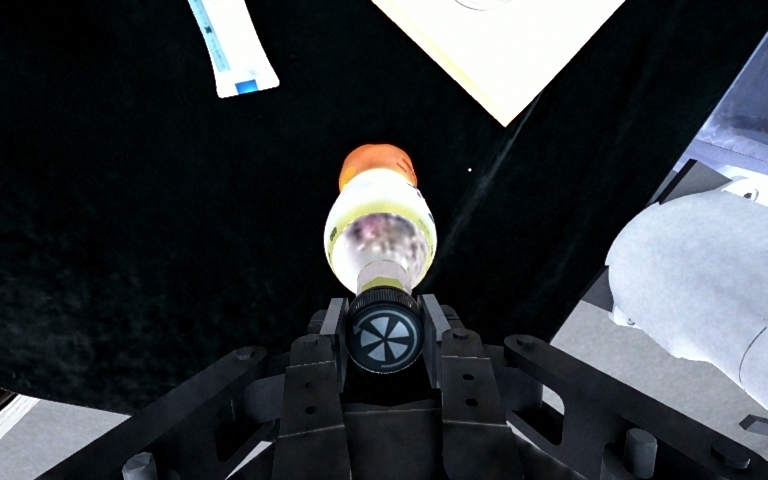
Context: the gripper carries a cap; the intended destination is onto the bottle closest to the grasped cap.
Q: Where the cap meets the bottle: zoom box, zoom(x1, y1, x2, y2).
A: zoom(310, 240, 460, 390)
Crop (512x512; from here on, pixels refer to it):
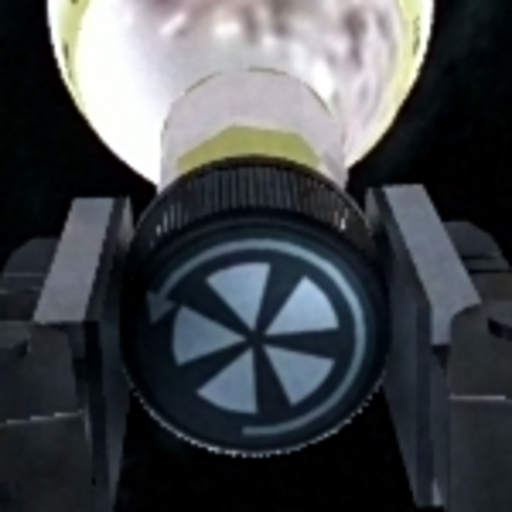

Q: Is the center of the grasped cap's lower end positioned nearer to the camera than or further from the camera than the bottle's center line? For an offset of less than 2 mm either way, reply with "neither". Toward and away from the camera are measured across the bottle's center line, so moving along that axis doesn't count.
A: Further

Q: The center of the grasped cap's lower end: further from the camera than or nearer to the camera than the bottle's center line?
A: Further

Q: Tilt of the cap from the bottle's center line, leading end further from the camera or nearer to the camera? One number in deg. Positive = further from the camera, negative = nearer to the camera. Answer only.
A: 12

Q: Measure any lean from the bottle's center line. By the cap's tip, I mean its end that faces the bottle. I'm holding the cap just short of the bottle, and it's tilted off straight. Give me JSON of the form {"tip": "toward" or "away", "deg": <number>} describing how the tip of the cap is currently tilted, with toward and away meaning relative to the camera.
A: {"tip": "away", "deg": 12}

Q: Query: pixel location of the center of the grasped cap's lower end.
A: [252, 272]

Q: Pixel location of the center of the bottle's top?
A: [251, 196]

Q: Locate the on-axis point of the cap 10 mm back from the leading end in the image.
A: [254, 311]

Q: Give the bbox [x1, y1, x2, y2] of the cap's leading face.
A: [126, 154, 377, 383]

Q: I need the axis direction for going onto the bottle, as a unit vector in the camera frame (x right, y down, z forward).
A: [-0.03, -0.44, 0.90]

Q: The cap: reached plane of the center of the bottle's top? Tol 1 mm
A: No

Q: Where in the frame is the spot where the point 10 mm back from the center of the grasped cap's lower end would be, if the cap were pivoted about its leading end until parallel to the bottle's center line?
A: [254, 326]

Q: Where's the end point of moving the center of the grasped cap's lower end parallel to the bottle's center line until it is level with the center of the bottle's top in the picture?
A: [249, 216]

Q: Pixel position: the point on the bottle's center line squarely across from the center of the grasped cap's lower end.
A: [254, 251]
